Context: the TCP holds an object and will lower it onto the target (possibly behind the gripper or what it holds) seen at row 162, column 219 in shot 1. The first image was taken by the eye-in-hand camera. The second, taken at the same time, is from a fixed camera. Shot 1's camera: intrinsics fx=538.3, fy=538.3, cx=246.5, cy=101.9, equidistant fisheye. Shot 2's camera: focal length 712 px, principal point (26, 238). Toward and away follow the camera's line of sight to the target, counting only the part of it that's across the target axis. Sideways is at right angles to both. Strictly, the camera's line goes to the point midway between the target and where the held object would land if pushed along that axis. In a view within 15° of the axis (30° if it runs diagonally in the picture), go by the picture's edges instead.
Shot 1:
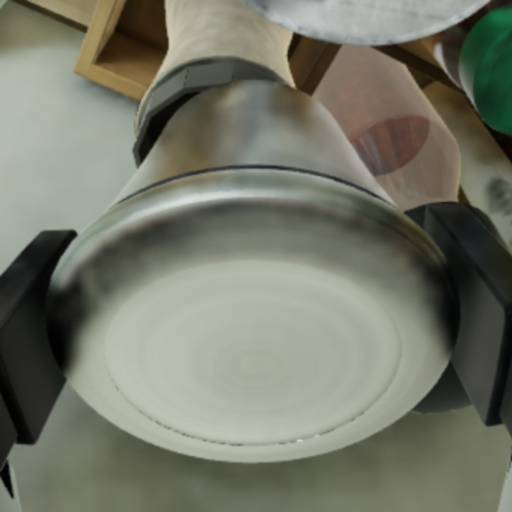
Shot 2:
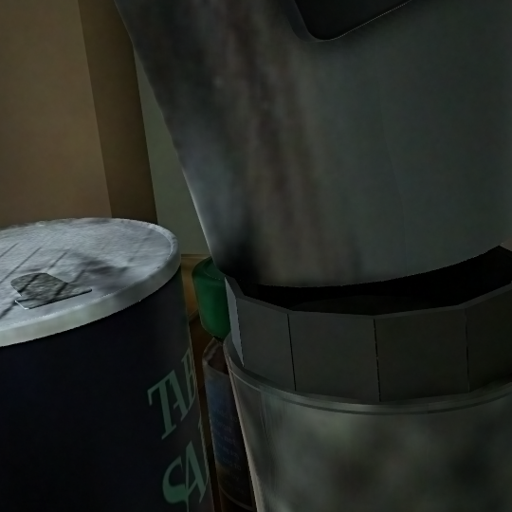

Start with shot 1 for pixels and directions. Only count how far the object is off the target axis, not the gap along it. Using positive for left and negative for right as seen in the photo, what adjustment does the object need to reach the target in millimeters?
+8.1 mm
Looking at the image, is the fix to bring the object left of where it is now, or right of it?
The fix is to bring it left.
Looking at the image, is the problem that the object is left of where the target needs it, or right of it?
It's right of it.
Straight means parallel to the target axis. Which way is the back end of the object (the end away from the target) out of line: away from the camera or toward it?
Toward it
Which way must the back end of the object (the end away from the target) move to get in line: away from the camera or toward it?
Away from the camera
